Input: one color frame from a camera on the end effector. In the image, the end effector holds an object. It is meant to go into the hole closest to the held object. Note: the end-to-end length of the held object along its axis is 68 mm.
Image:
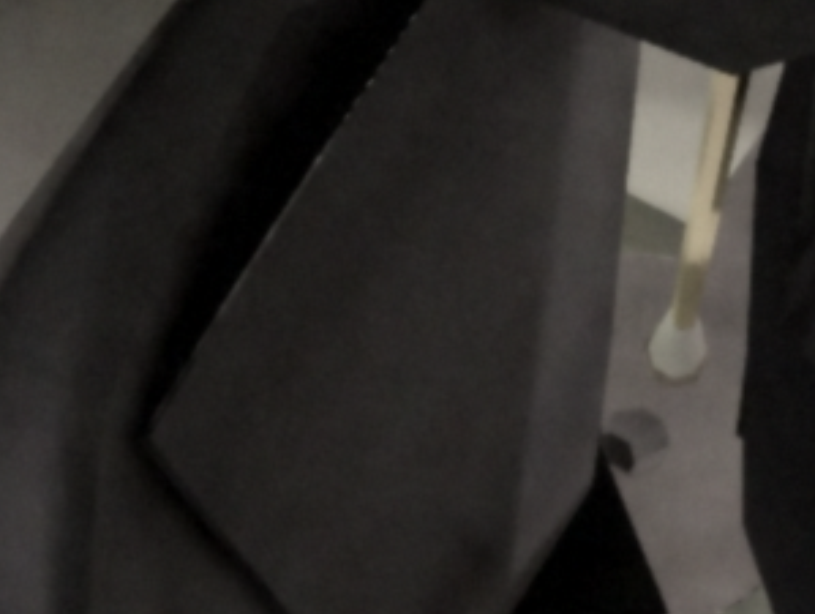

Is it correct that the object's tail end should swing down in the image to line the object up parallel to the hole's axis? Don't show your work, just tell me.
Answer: Yes
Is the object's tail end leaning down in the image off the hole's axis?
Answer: No
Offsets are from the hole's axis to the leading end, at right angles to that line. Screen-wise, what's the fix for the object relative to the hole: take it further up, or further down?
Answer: Take it further down on the screen.
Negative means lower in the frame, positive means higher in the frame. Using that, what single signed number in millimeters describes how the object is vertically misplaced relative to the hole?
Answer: +4.8 mm
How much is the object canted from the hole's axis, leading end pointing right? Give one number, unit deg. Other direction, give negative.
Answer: 5
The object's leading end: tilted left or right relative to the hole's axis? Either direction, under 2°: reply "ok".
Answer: Right
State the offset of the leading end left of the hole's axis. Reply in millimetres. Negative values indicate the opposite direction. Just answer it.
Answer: -0.9
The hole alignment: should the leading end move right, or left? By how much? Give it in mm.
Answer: 0.9 mm left
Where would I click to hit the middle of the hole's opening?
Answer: x=635, y=440
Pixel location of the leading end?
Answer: x=672, y=368
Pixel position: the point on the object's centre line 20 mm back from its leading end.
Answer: x=690, y=283
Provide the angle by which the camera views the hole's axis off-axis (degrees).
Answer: 9
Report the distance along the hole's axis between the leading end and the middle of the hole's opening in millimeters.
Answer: Unclear from nearly end-on: probably 10 to 24 mm. A side view would help.
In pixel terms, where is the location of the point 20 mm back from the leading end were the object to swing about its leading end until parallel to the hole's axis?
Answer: x=714, y=330
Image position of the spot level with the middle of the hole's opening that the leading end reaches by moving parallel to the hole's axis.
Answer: x=644, y=394
